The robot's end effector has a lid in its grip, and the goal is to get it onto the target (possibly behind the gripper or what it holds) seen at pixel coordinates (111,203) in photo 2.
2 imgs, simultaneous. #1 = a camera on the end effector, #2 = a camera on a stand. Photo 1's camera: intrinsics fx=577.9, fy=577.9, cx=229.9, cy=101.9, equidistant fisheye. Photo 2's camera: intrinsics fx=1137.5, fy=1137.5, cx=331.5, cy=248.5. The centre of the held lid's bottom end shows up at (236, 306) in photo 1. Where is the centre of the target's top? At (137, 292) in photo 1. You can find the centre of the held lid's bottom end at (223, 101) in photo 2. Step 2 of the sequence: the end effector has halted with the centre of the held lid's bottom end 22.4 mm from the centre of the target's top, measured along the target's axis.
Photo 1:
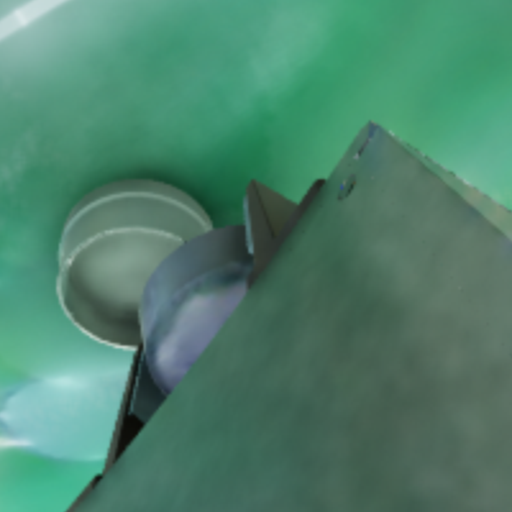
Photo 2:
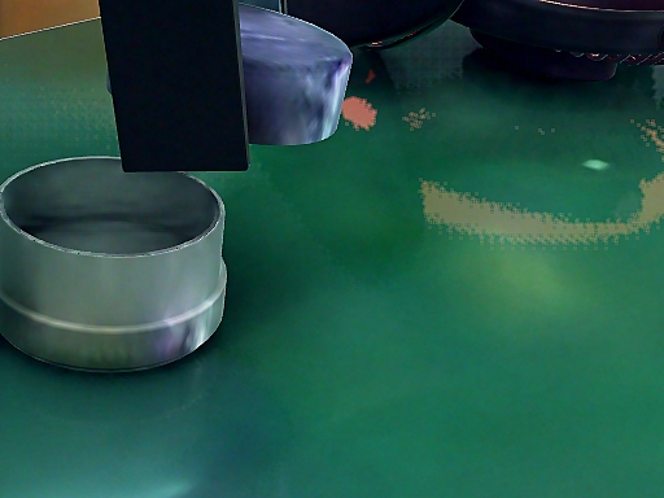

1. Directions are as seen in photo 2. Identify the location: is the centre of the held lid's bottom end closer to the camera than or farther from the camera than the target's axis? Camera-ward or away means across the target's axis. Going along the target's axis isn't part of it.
farther

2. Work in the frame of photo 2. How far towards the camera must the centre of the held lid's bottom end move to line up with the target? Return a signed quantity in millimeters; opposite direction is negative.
20.5

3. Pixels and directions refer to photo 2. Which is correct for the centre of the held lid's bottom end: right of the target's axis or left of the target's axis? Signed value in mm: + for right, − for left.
27.1

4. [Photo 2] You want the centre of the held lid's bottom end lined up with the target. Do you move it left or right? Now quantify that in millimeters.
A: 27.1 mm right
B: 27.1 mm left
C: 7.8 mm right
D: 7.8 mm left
B
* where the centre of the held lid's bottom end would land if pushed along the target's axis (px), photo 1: (228, 266)

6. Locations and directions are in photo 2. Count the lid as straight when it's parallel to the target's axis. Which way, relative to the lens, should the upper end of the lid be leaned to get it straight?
Toward the lens
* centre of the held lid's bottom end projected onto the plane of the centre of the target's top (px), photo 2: (216, 177)

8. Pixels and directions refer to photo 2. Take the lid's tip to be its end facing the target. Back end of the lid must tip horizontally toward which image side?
Left

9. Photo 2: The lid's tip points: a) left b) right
a
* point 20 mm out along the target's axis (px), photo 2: (114, 131)
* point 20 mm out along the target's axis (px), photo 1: (137, 329)

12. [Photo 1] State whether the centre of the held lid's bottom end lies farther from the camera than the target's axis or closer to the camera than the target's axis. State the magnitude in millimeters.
closer, 8.7 mm
